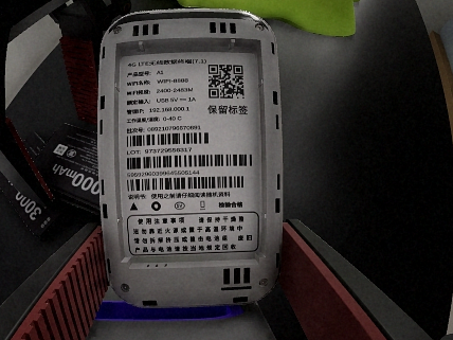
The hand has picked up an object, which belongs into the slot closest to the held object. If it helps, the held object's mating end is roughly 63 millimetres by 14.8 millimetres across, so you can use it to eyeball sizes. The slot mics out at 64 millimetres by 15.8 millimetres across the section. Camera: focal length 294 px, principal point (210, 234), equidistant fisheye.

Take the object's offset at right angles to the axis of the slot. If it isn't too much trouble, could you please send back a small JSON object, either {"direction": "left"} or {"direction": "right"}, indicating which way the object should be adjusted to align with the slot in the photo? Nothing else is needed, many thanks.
{"direction": "left"}
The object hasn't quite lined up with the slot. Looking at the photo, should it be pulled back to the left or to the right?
It should be pulled back to the left.
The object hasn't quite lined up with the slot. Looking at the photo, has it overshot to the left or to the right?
It has overshot to the right.
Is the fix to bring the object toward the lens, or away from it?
Away from the lens, 4.2 mm.
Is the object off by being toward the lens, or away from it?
Toward the lens, 4.2 mm.
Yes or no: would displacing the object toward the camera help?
No
